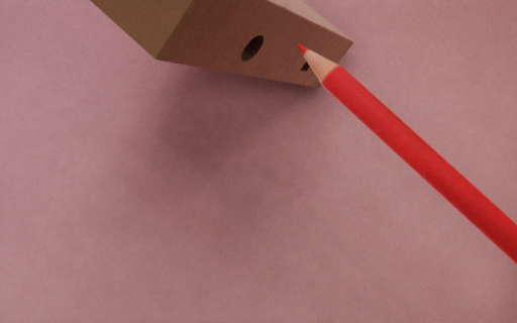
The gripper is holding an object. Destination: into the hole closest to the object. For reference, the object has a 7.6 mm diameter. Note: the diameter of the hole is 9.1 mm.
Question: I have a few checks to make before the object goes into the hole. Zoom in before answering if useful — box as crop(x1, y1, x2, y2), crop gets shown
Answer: crop(220, 0, 390, 170)
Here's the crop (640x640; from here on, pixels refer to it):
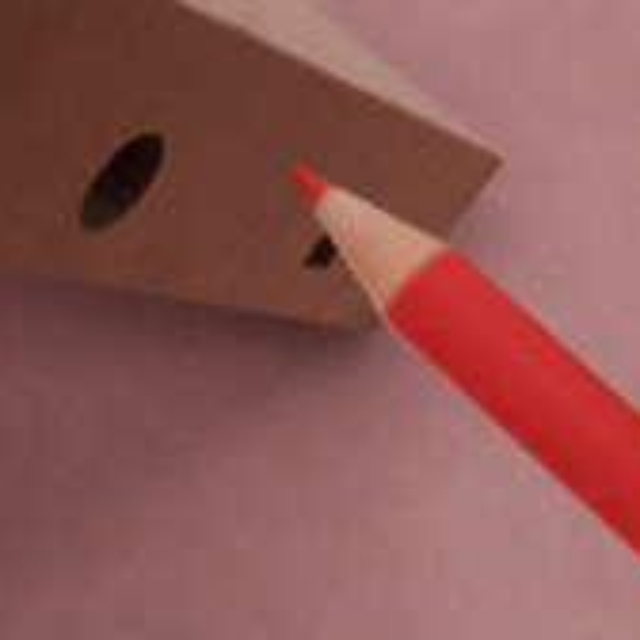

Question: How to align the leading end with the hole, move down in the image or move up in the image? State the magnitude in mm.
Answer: Down, 8.9 mm

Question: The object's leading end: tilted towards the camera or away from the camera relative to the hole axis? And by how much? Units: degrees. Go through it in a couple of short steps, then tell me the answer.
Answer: Leading end at [292, 169]
30 mm back along its center line: [587, 438]
If it were straight, that would be at [600, 419]
The difference has a component of 3.7 px away from the camera
At about 2.51 px/mm, that's 3.7 / 2.51 = 1.5 mm
Its tail end leans asin(1.5 / 30) = 3° that way, so its leading end points towards the camera
Final answer: Towards, 3°

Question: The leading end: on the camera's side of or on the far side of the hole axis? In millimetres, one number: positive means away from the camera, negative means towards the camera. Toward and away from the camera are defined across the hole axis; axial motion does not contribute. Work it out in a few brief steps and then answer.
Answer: Leading end at [292, 169], hole at [122, 182]
Gap along the axis ≈ 9.7 mm
Pushed straight in, it lands at [199, 93]
Its miss has a component of 5.2 px away from the camera
Scale that way ≈ 5.26 px/mm
Offset = 5.2 / 5.26 = 1.0 mm
Final answer: +1.0
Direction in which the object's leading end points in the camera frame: [-0.69, -0.69, 0.22]
